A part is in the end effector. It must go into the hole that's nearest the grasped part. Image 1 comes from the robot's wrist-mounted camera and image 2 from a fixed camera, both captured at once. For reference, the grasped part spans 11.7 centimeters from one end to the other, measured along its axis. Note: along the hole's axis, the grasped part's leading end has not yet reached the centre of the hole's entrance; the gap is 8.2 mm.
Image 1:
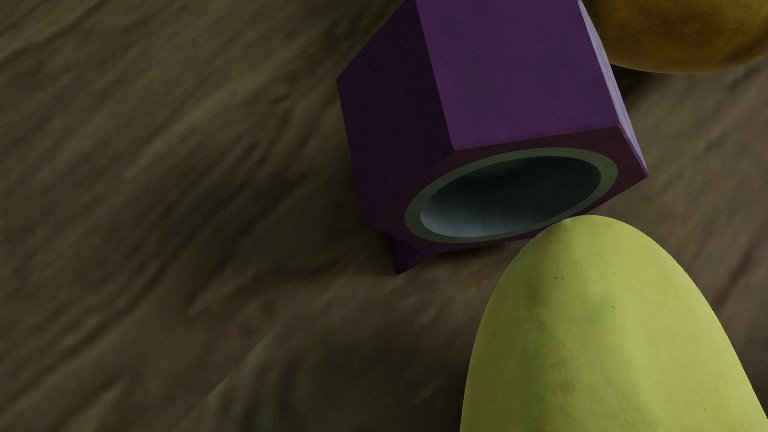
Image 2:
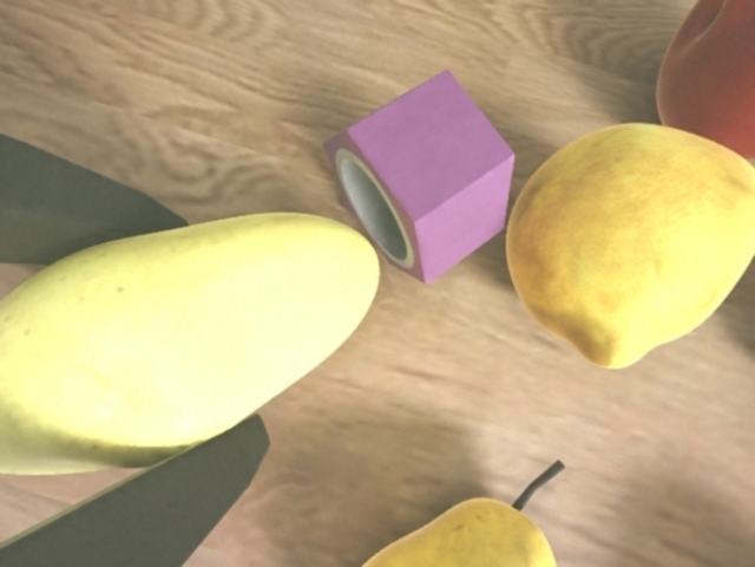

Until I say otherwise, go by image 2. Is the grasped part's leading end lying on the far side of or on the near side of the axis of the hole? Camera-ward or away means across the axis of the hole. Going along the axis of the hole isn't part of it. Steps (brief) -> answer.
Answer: Image 2: leading end at (375, 254), hole at (373, 212)
Image 1: leading end at (585, 220), hole at (509, 199)
Let g be the gap along the axis, d the offset away from image 2's camera, and s the offset downward in image 2
s ≈ 11.4 mm
In image 2 it looks 6.3 mm out along the axis: 0.96 g + 0.26 d - 0.01 s = 6.3
In image 1 it looks 12.7 mm across the axis (right is positive): -0.48 d + 0.88 s = 12.7
Solving: g = 8.2 mm, d = -5.6 mm
Final answer: near side
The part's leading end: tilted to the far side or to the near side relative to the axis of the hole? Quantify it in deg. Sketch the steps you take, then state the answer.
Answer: If it were straight, the part would be seen about 78° from end-on
It's seen about 80° from end-on
Its rear end leans 80 - 78 = 2° to the far side, so its leading end points to the near side
Final answer: 2 degrees to the near side
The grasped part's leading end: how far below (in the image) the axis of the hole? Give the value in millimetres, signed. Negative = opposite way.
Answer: 11.4
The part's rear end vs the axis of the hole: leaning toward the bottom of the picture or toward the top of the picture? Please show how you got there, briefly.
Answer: Leading end at (375, 254)
50 mm back along its center line: (217, 318)
If it were straight, that would be at (234, 351)
The difference has a component of 36.7 px toward the top of the picture
At about 3.51 px/mm, that's 36.7 / 3.51 = 10.5 mm
Its rear end leans asin(10.5 / 50) = 12° that way, so its leading end points toward the bottom of the picture
Final answer: up
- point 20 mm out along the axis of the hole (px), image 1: (536, 294)
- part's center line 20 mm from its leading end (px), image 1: (594, 321)
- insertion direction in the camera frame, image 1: [-0.19, -0.90, 0.38]
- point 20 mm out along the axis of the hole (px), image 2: (322, 246)
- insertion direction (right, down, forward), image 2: [0.81, -0.57, 0.16]
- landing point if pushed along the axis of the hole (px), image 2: (396, 240)
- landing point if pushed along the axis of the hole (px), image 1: (573, 182)
